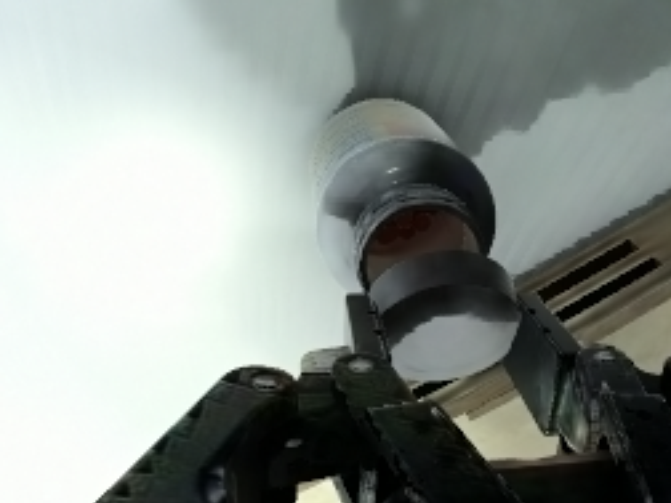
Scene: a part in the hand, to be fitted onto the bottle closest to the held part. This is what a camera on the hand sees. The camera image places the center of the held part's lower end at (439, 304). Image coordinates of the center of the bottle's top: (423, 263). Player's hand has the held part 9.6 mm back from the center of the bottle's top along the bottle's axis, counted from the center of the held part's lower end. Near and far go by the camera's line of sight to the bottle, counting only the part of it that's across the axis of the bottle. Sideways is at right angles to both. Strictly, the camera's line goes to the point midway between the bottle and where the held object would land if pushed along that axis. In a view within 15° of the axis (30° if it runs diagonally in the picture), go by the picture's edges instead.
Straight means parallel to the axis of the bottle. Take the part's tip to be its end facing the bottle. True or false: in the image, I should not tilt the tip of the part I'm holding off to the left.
False
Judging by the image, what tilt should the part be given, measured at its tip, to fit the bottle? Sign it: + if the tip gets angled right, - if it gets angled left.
-9°
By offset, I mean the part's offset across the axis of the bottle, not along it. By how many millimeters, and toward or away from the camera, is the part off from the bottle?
7.8 mm away from the camera.
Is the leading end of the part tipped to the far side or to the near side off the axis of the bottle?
near side
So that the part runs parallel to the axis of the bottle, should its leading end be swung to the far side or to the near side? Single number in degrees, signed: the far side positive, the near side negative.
+18
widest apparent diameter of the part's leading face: 152 px
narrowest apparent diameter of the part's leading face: 98 px
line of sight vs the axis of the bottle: 27°
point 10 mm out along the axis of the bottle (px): (431, 280)
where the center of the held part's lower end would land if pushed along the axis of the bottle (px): (432, 287)
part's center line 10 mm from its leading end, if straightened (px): (448, 323)
